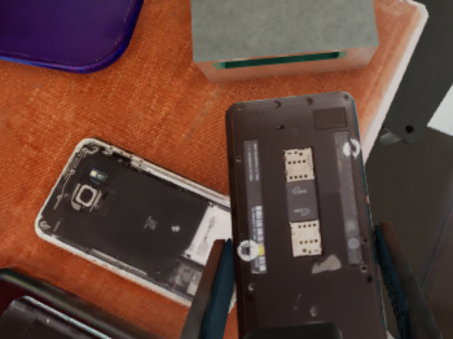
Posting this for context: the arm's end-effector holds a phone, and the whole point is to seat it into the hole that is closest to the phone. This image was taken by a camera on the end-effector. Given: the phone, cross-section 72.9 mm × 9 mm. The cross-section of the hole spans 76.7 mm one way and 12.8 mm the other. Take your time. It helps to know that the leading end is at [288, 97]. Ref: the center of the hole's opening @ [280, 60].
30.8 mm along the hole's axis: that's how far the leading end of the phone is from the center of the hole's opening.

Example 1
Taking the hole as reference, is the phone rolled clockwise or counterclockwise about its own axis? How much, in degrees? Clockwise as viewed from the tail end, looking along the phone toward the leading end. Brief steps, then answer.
Across its leading end, its midline runs from [231, 104] to [346, 91]
Matched to the hole, that would run from [230, 103] to [346, 92]
So it's rolled about 2° counterclockwise
=> 2° counterclockwise
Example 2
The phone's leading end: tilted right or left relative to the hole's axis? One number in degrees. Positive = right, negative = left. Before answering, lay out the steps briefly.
Leading end at [288, 97]
50 mm back along its center line: [298, 188]
If it were straight, that would be at [297, 188]
The difference has a component of 0.4 px right
At about 1.86 px/mm, that's 0.4 / 1.86 = 0.2 mm
Its tail end leans asin(0.2 / 50) = 0° that way
=> 0
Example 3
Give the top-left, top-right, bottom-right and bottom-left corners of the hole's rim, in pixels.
[219, 62], [340, 51], [338, 58], [223, 68]
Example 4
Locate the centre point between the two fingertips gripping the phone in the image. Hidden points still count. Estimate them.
[303, 246]
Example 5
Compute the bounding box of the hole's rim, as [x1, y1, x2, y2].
[219, 51, 340, 68]
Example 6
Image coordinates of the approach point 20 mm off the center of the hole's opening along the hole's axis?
[283, 90]
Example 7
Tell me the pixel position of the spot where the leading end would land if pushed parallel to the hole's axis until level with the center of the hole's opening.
[284, 46]
